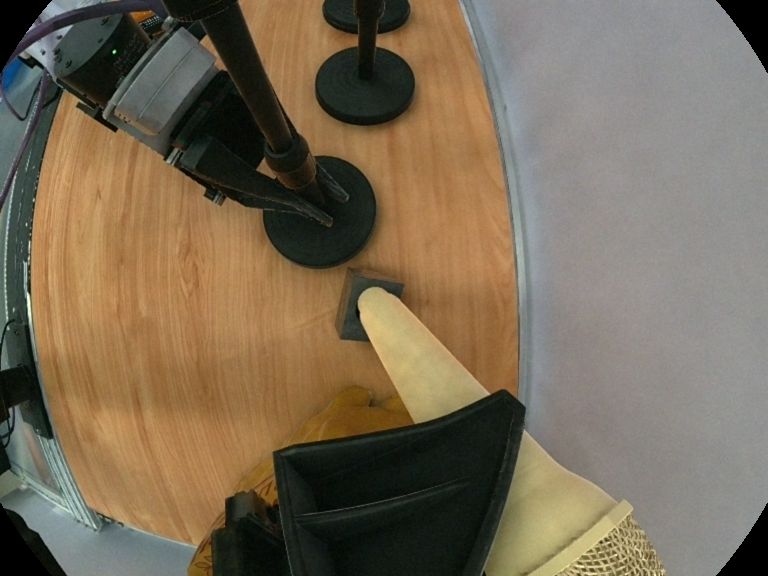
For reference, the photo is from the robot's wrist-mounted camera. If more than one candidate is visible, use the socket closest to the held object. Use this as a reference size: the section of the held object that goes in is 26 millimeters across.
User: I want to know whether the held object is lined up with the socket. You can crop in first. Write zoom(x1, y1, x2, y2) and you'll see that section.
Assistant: zoom(340, 260, 460, 380)
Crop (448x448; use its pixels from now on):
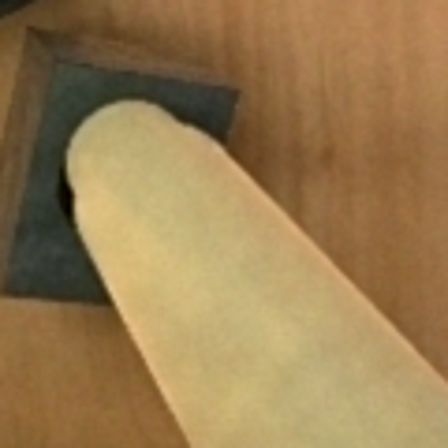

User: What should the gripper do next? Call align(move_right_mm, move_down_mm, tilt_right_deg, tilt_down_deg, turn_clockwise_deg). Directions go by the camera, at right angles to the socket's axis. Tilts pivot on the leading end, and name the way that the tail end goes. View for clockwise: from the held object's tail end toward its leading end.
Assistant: align(0.3, 8.2, 1, -2, 0)

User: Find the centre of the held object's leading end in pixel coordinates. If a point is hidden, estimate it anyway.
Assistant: (125, 156)

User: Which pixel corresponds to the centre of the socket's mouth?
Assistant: (120, 185)

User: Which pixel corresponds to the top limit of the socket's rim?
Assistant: (119, 124)

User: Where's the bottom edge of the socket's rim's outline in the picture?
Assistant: (121, 243)

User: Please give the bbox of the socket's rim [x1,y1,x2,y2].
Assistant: [57, 124, 182, 243]

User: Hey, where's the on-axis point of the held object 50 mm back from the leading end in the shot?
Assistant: (207, 271)

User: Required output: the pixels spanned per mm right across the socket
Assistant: 4.6

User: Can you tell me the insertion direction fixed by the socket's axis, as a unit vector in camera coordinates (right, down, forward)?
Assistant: [-0.32, -0.32, 0.89]

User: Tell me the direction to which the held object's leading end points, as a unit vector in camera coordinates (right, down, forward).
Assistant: [-0.31, -0.35, 0.89]

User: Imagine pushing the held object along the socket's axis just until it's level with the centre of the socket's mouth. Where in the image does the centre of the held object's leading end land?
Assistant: (118, 149)

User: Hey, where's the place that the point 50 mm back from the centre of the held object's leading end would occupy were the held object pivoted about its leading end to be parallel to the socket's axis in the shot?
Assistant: (212, 262)

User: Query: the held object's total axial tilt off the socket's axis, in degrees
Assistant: 2 degrees
